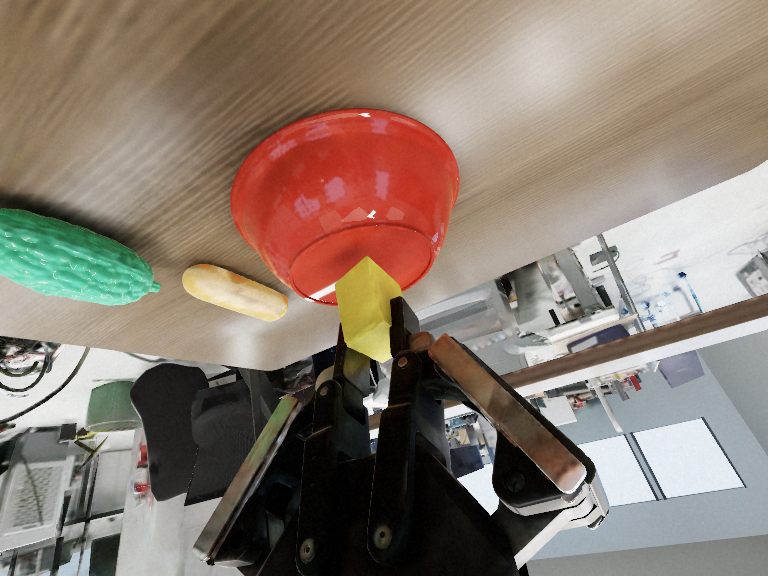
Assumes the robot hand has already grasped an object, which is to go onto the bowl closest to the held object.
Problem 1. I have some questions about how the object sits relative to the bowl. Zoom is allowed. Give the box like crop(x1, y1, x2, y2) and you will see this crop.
crop(190, 90, 550, 450)
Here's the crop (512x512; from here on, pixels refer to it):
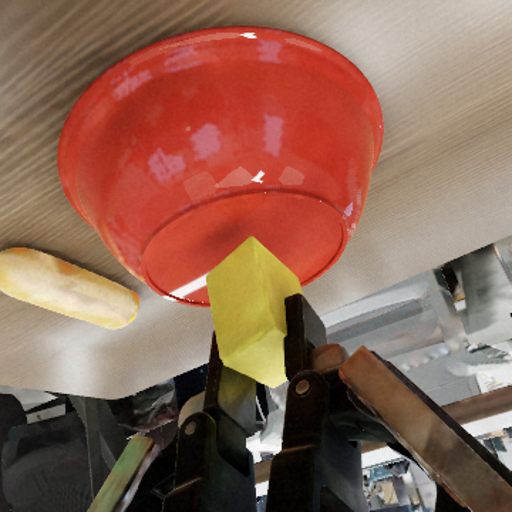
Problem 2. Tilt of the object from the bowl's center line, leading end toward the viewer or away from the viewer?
Away
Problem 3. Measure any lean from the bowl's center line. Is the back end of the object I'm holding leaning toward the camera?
Yes.
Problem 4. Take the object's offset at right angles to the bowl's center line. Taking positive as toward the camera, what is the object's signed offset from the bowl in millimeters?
+21.1 mm
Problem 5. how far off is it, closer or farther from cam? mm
closer, 21.1 mm
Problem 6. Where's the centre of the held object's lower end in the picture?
[253, 276]
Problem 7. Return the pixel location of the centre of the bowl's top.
[247, 257]
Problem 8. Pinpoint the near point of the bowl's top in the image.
[233, 197]
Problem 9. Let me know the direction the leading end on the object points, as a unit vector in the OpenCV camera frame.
[-0.22, -0.83, 0.51]
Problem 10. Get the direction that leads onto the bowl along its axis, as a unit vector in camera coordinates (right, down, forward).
[-0.21, -0.87, 0.45]
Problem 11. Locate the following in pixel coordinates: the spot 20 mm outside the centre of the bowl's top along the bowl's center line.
[255, 295]
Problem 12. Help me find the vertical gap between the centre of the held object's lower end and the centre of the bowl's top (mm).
21.9
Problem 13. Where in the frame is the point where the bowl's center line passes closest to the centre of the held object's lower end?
[256, 299]
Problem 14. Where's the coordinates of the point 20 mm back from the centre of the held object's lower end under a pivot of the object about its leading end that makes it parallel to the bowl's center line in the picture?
[263, 322]
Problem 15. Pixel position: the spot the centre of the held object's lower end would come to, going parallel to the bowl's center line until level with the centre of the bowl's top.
[243, 232]
